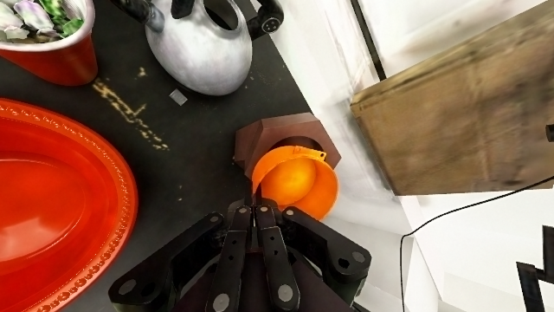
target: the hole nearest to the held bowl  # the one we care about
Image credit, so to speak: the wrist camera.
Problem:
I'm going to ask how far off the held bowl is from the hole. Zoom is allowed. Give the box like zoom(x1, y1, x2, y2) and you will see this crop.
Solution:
zoom(190, 90, 360, 260)
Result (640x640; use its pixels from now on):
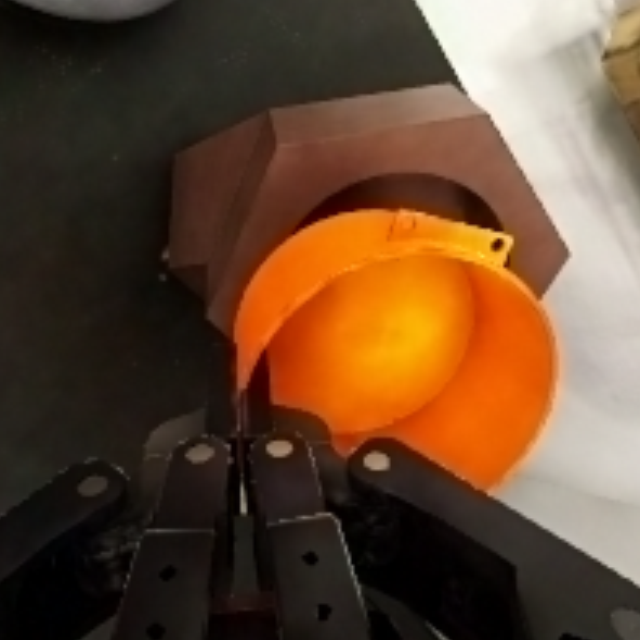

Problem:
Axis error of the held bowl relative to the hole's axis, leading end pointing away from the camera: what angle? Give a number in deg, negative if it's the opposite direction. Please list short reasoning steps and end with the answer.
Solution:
If it were straight, the held bowl would be seen about 38° from end-on
It's seen about 32° from end-on
Its tail end leans 38 - 32 = 6° toward the camera, so its leading end points away from the camera
Answer: 6

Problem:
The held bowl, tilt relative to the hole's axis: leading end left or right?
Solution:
Left

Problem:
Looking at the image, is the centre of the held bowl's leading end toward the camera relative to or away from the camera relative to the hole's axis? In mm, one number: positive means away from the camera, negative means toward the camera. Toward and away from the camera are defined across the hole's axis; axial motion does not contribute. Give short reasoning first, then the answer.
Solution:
Leading end at [359, 328], hole at [393, 285]
Gap along the axis ≈ 26.6 mm
Pushed straight in, it lands at [344, 282]
Its miss has a component of 20.7 px toward the camera
Scale that way ≈ 2.33 px/mm
Offset = 20.7 / 2.33 = 8.9 mm
Answer: -8.9

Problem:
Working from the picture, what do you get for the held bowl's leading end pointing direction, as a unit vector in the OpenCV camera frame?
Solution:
[-0.21, -0.35, 0.91]
